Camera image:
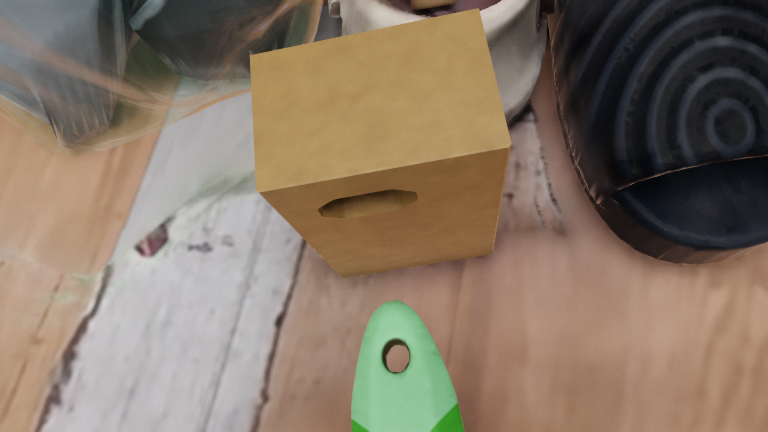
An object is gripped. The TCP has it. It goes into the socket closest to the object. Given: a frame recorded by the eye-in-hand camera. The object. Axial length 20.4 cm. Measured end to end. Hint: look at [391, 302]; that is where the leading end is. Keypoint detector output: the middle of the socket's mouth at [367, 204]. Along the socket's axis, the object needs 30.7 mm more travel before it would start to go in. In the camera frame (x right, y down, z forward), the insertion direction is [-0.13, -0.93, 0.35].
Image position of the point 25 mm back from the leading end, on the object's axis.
[403, 397]
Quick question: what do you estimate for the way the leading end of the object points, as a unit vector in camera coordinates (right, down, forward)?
[-0.11, -0.87, 0.49]
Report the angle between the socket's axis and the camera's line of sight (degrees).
68°
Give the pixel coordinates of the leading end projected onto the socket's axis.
[380, 306]
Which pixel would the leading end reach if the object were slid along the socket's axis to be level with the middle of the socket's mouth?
[377, 199]
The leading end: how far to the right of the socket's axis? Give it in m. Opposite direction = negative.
0.003
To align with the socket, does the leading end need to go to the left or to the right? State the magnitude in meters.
left, 0.003 m
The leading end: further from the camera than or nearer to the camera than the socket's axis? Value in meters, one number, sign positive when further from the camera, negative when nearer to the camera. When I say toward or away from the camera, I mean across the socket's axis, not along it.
-0.003
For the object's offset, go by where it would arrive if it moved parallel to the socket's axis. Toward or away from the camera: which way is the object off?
Toward the camera
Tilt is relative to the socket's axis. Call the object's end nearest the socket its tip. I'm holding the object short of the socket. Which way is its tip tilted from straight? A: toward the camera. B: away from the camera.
B
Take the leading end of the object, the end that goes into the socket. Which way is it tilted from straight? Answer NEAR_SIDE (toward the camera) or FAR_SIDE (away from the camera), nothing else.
FAR_SIDE
